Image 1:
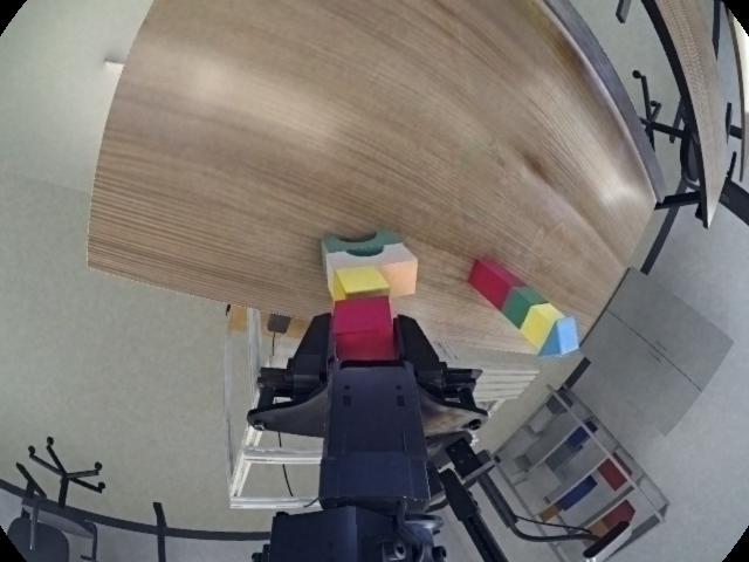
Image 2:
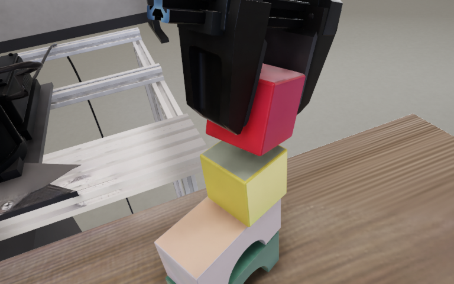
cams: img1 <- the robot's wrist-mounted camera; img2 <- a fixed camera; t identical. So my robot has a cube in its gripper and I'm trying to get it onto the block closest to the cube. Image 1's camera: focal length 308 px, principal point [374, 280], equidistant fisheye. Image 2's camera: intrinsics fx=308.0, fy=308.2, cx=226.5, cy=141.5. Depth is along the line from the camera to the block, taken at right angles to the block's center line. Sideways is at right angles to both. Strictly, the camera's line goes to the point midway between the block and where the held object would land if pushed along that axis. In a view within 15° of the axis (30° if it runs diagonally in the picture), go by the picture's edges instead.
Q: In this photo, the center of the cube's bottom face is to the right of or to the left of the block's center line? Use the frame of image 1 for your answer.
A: left

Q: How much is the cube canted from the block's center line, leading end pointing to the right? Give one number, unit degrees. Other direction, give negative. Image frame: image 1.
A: 16

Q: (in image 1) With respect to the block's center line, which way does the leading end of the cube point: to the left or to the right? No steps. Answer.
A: right

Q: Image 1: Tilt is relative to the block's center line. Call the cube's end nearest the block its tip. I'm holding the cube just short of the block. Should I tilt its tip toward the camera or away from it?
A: Toward the camera.

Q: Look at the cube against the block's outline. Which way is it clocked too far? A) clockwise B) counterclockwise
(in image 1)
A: B

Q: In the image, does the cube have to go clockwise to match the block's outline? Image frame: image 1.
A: Yes.

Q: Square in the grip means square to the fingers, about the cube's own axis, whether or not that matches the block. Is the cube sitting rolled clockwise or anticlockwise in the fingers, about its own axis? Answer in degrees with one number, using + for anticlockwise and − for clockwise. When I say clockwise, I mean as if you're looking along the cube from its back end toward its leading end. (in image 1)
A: 9

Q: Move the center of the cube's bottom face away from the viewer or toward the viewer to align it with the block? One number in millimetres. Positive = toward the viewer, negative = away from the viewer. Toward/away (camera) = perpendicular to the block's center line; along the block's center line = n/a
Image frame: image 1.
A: -2.7

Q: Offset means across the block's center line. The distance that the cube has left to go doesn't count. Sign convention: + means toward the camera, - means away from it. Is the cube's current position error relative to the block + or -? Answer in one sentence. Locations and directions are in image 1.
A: The error is +.
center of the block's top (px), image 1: [367, 310]
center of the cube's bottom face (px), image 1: [364, 317]
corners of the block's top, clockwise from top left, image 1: [345, 293], [392, 286], [387, 325], [344, 333]
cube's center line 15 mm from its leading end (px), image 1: [364, 333]
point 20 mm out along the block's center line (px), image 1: [379, 330]
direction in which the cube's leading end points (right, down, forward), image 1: [-0.04, -0.51, 0.86]
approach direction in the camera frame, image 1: [-0.34, -0.49, 0.80]
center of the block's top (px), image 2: [242, 151]
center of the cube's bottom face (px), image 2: [249, 135]
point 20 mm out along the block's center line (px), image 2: [239, 115]
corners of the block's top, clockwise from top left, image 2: [198, 154], [241, 125], [288, 148], [244, 184]
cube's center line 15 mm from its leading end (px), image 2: [255, 104]
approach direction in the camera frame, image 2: [0.10, 0.79, 0.61]
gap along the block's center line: 6.8 mm
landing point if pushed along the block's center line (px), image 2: [250, 147]
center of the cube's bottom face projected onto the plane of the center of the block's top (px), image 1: [360, 310]
